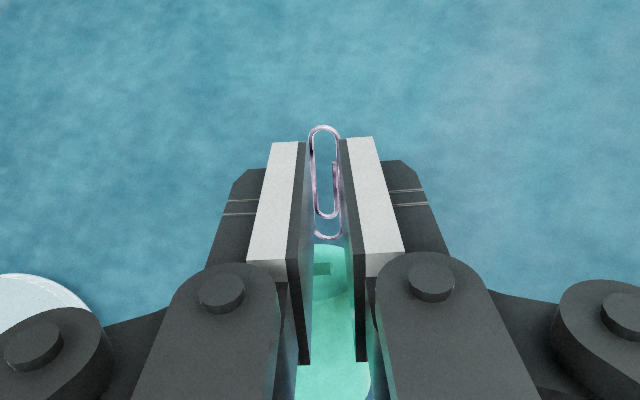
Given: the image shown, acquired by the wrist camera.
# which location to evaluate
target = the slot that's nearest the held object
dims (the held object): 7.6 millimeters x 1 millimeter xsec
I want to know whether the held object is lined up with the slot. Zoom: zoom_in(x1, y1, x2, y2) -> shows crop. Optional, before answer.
zoom_in(220, 60, 470, 310)
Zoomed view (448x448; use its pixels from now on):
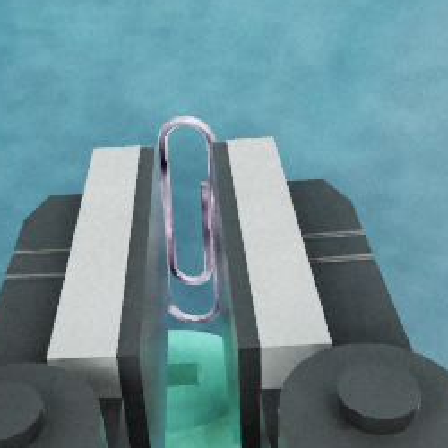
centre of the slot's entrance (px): (155, 375)
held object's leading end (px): (194, 322)
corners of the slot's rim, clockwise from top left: (110, 368), (202, 361), (204, 384), (106, 390)
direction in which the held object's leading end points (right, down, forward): [0.06, 0.83, 0.56]
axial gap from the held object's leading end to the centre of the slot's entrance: 6.3 mm
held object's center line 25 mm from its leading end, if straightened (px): (180, 132)
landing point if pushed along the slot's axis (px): (197, 365)

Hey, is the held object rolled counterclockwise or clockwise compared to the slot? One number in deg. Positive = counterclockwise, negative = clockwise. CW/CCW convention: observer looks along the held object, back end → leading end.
-13

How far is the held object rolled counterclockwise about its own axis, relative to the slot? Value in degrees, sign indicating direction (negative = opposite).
-13

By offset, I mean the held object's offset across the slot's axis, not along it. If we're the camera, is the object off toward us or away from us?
away from us

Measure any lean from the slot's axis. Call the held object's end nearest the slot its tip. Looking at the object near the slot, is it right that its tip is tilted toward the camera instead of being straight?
No

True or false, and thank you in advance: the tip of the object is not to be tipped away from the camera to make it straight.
True

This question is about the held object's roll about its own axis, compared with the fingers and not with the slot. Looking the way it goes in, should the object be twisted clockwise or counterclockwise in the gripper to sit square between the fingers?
It should be twisted counterclockwise in the gripper.

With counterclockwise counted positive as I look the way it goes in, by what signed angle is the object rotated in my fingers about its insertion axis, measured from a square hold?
-12°
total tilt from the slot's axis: 13°
